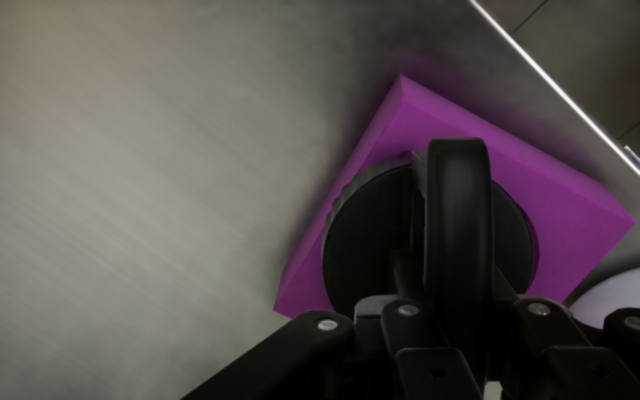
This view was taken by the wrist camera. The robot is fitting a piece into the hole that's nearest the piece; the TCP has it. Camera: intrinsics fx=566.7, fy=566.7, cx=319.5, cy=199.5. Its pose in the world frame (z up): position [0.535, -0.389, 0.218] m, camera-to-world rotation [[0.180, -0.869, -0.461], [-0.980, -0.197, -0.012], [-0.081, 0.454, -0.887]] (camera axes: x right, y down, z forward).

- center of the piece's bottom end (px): [418, 245]
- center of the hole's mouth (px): [445, 261]
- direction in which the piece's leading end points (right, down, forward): [0.01, -0.24, 0.97]
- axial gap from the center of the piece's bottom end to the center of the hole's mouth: 11.6 mm
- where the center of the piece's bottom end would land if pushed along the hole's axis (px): [415, 229]
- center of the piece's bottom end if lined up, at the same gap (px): [448, 278]
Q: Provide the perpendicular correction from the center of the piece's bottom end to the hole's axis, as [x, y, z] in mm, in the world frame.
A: [-11.3, -14.6, 0.0]
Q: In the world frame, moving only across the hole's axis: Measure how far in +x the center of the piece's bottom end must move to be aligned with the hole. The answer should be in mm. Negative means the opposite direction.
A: -11.3
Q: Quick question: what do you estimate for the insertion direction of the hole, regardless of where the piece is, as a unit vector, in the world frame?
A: [0.00, 0.00, -1.00]
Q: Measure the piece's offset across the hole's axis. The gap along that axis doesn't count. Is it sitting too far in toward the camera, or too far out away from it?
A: Too far in toward the camera
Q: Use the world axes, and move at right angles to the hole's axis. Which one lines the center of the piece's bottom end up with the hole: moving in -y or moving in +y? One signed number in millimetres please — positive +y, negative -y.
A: -14.6
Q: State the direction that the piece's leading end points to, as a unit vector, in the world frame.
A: [-0.23, 0.02, -0.97]
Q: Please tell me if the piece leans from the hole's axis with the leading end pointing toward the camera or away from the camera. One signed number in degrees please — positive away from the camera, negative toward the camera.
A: 11.9
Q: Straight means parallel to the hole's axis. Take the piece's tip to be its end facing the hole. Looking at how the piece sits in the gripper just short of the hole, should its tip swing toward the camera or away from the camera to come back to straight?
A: Its tip should swing 11.9° toward the camera.
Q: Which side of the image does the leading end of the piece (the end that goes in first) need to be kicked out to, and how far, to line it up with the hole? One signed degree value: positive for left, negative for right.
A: -6.6°
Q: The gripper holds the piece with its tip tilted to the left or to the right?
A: The tip is tilted to the left.
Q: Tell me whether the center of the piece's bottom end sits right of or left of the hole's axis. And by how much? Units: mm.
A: 8.8 mm left
